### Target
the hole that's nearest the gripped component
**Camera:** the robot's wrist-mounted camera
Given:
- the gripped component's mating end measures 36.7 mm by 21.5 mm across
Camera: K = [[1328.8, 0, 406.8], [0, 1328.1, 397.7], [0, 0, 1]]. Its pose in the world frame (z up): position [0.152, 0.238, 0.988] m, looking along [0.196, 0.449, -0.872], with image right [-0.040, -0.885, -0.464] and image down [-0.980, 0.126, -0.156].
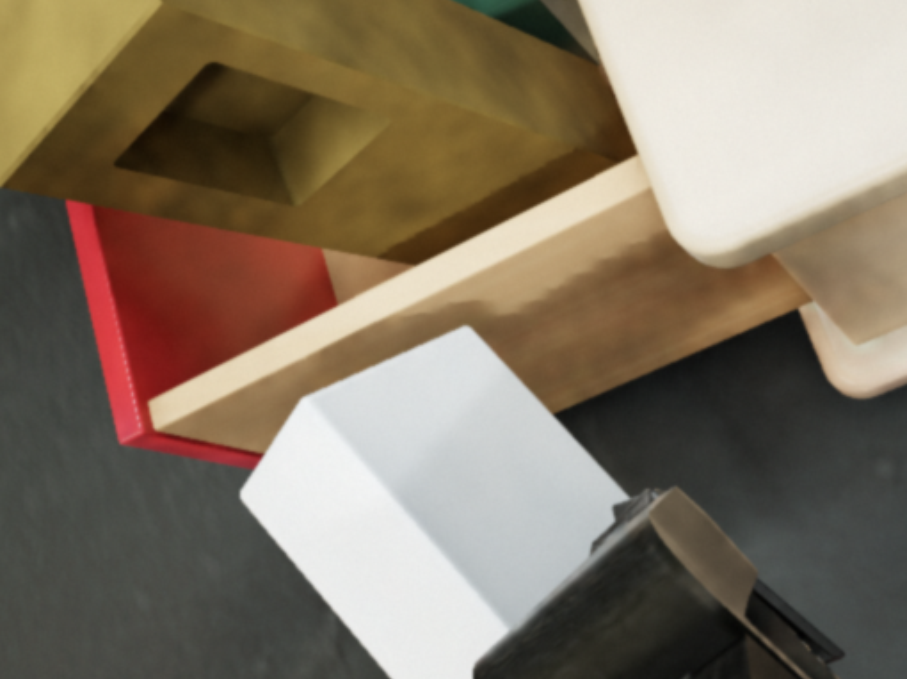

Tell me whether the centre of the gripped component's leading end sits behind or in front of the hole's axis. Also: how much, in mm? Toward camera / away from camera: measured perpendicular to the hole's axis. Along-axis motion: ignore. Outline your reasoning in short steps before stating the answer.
Leading end at [355, 405], hole at [258, 141]
Gap along the axis ≈ 47.5 mm
Pushed straight in, it lands at [245, 133]
Its miss has a component of 12.6 px toward the viewer
Scale that way ≈ 3.68 px/mm
Offset = 12.6 / 3.68 = 3.4 mm
So: 3.4 mm in front

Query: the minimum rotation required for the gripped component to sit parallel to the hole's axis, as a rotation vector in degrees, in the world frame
[-4, 11, -15]

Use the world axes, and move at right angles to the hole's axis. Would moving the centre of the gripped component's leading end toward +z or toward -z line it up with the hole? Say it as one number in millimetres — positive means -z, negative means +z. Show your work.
Move to the right ≈ 1.5 mm, along [0.34, -0.85, -0.40]
Move away from the viewer ≈ 3.4 mm, along [-0.15, 0.37, -0.92]
z: 1.5 × -0.4 + 3.4 × -0.92 = -3.7 mm
So: 3.7

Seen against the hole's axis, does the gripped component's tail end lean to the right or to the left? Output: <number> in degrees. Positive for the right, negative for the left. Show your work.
Leading end at [355, 405]
30 mm back along its center line: [500, 568]
If it were straight, that would be at [436, 604]
The difference has a component of 72.8 px to the right
At about 7.59 px/mm, that's 72.8 / 7.59 = 9.6 mm
Its tail end leans asin(9.6 / 30) = 19° that way, so its leading end points to the left
So: 19

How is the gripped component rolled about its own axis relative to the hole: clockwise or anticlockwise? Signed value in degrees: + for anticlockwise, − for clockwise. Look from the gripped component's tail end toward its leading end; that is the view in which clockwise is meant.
11

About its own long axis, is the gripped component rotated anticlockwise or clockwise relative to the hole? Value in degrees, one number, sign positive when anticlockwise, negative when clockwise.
11

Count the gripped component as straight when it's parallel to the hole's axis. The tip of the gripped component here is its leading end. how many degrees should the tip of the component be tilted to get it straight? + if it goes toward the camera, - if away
-5°

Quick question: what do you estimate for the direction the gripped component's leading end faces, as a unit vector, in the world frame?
[0.78, 0.59, 0.20]

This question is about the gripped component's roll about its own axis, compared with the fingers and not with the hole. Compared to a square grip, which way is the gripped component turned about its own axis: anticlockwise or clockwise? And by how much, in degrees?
18° anticlockwise

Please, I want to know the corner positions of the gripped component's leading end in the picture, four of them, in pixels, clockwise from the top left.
[299, 395], [469, 320], [400, 413], [233, 496]

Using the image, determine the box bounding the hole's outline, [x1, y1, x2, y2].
[110, 60, 395, 207]

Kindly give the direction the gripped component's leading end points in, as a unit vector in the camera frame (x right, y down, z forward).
[-0.65, -0.72, 0.24]
